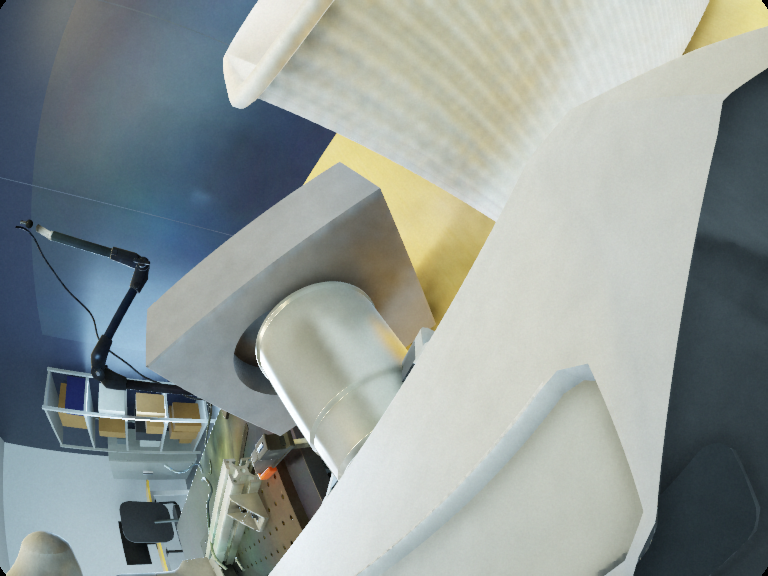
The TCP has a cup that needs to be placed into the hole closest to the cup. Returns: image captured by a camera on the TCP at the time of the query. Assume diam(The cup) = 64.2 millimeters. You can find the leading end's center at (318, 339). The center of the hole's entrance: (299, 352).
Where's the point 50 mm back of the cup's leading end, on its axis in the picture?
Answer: (370, 413)

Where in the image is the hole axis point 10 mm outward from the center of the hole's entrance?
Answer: (306, 366)

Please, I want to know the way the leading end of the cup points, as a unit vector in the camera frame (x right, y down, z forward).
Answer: [-0.53, -0.47, 0.71]

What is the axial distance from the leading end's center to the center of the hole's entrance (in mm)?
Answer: 3.9 mm

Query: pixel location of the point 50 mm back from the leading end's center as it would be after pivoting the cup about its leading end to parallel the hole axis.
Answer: (367, 421)

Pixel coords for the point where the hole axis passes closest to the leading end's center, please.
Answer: (301, 357)

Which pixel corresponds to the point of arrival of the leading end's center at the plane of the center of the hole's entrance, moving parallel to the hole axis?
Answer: (316, 334)

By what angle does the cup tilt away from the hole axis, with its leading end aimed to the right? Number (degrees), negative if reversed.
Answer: -3

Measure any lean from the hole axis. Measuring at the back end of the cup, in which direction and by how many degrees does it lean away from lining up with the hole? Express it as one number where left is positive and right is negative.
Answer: -3°

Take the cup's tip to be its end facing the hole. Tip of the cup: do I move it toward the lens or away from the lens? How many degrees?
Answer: Toward the lens, 5°

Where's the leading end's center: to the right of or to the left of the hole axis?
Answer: Right

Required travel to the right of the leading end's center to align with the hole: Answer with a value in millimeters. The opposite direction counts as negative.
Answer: -11.8

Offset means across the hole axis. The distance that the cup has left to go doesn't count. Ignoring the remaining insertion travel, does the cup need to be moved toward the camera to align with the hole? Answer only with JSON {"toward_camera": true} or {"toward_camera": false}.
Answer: {"toward_camera": false}
